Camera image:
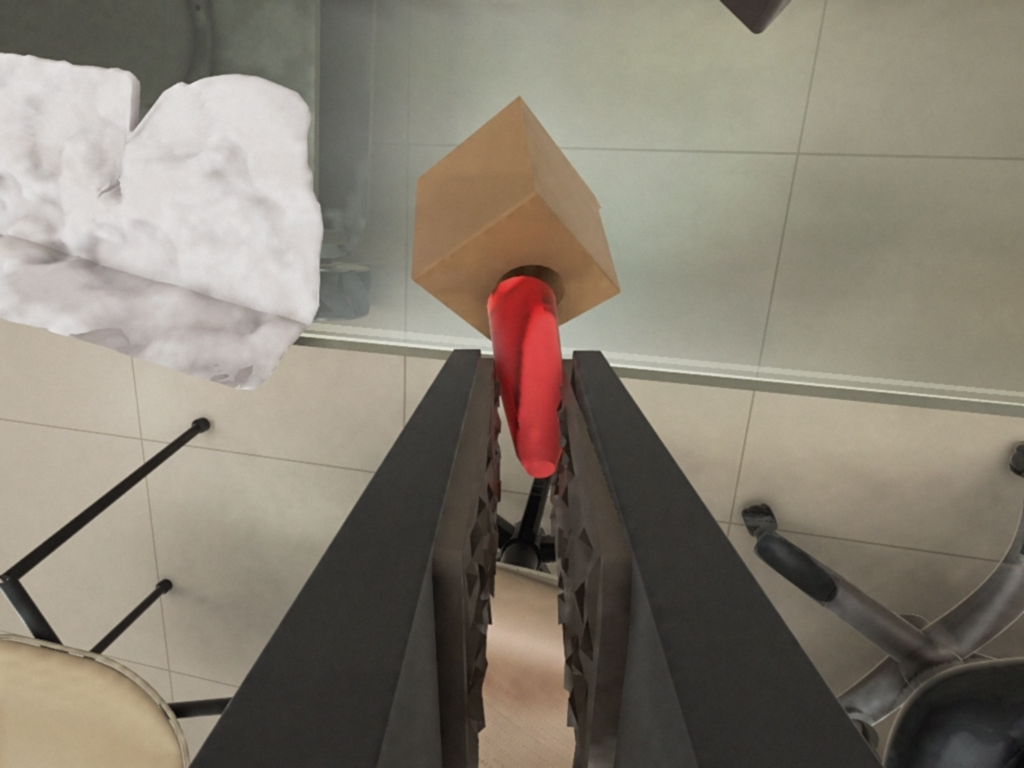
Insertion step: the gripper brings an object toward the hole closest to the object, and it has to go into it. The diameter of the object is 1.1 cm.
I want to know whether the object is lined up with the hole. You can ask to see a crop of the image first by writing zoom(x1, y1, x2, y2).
zoom(290, 100, 720, 530)
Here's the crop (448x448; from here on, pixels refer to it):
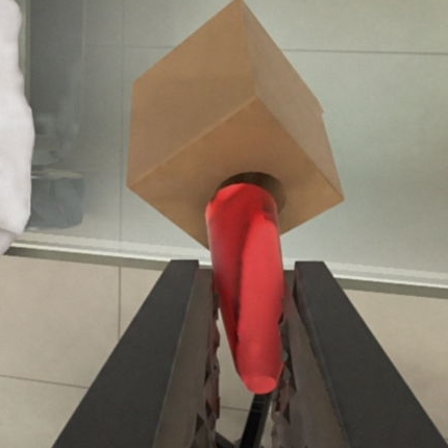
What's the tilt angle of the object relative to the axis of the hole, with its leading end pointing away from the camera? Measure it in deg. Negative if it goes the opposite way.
7.6
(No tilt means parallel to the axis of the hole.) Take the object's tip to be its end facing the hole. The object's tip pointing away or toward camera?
away
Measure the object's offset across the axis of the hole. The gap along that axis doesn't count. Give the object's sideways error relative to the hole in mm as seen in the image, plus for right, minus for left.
-1.6 mm
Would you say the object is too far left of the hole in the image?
Yes
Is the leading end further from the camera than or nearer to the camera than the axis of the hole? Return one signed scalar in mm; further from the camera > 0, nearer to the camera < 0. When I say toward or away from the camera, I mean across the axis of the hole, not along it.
-3.1
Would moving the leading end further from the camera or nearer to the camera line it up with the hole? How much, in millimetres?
further, 3.1 mm
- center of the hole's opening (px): (249, 200)
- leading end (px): (241, 213)
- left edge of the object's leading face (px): (206, 218)
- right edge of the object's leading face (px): (276, 209)
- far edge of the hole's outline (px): (252, 226)
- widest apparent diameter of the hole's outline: 75 px
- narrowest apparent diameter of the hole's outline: 54 px
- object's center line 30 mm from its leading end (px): (259, 369)
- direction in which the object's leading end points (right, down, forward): [-0.06, -0.72, 0.70]
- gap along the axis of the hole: 5.9 mm
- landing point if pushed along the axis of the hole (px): (238, 187)
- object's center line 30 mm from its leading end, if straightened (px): (261, 387)
